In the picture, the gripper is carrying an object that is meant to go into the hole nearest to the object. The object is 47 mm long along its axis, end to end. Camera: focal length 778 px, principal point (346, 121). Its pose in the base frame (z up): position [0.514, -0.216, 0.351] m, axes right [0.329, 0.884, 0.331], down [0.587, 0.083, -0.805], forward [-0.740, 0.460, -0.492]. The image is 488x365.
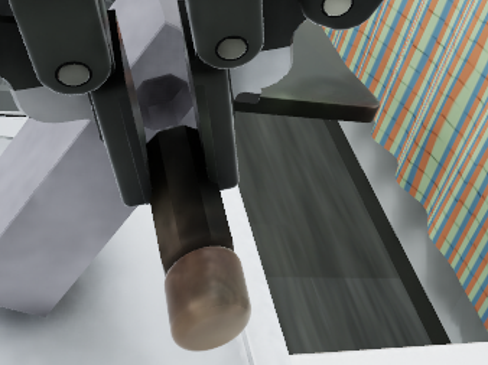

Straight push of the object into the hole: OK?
No. Tilt the object's back end 10° nearer to the camera, pivoting on its leading end. Shift the object 2.3 mm further from the camera. Then slide it straight in.
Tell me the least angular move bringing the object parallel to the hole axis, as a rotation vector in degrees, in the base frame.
[0, -9, -3]
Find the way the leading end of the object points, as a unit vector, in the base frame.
[-0.99, -0.05, 0.16]
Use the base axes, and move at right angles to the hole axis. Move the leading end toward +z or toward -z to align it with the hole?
-z
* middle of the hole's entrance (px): (161, 102)
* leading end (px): (173, 144)
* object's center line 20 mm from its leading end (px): (190, 215)
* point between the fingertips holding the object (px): (176, 161)
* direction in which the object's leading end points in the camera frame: [-0.32, -0.71, 0.63]
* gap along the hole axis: 19.4 mm
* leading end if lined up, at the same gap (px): (175, 152)
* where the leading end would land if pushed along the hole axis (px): (159, 95)
